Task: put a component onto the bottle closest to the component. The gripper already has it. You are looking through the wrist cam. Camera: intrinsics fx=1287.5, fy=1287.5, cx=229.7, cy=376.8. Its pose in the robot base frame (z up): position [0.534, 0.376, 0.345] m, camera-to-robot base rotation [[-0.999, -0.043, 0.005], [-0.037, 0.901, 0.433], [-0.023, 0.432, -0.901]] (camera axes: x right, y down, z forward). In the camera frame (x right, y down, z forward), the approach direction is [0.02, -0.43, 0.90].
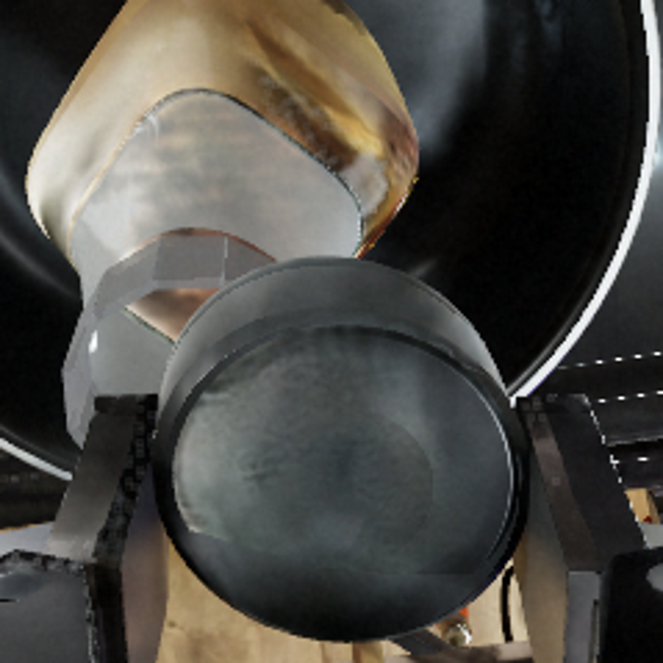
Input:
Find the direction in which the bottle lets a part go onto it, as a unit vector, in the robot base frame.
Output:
[0.00, 0.00, -1.00]

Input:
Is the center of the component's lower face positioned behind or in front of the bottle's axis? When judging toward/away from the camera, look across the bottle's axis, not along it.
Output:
In front

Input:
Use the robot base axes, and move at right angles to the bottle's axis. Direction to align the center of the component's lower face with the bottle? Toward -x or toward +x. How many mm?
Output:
16.9 mm +x

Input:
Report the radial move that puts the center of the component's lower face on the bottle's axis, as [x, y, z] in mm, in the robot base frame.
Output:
[16.9, 7.7, 0.0]

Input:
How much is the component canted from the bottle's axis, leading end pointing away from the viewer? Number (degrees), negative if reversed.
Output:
4

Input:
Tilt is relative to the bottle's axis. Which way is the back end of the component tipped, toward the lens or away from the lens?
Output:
Toward the lens

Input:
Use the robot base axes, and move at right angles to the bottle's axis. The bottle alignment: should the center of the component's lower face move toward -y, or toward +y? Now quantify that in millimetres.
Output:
7.7 mm +y

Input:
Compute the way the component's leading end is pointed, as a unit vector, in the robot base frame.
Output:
[-0.01, 0.07, -1.00]

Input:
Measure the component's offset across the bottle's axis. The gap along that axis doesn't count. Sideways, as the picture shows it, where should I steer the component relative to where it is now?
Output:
Further left
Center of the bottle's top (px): (193, 399)
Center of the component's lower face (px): (332, 414)
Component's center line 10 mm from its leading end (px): (335, 450)
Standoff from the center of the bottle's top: 17.7 mm
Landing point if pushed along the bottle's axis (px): (325, 351)
